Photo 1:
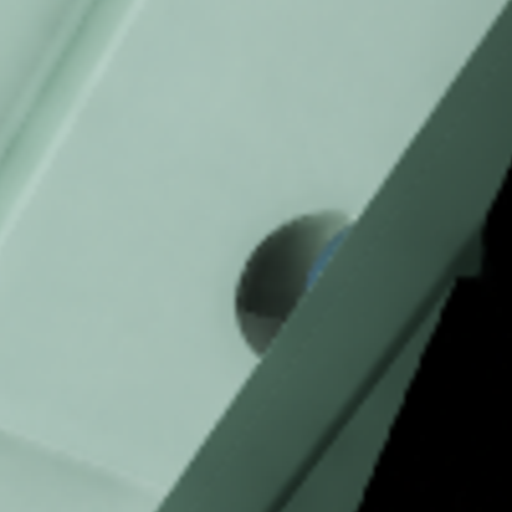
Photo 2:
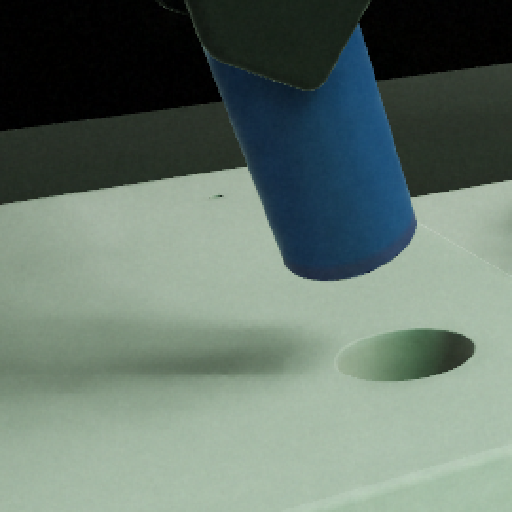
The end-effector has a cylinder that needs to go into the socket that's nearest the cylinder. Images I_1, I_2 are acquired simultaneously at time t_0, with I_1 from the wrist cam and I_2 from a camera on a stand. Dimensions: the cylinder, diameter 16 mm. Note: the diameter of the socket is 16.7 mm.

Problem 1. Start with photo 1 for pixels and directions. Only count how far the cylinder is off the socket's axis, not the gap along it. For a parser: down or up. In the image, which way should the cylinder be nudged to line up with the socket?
down
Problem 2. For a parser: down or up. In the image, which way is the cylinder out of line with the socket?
up
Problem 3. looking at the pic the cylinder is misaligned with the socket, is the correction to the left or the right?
to the left
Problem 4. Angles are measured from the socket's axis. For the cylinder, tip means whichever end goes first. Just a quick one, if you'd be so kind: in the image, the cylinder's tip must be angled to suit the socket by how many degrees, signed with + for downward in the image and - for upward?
-20°
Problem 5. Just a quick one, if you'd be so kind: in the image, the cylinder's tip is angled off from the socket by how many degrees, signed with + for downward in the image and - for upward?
+20°
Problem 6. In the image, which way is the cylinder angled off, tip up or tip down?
Tip down
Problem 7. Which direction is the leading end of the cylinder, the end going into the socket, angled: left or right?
right
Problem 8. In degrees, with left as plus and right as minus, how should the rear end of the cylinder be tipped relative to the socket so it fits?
-3°
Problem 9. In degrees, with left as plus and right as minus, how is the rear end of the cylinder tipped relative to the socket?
+3°
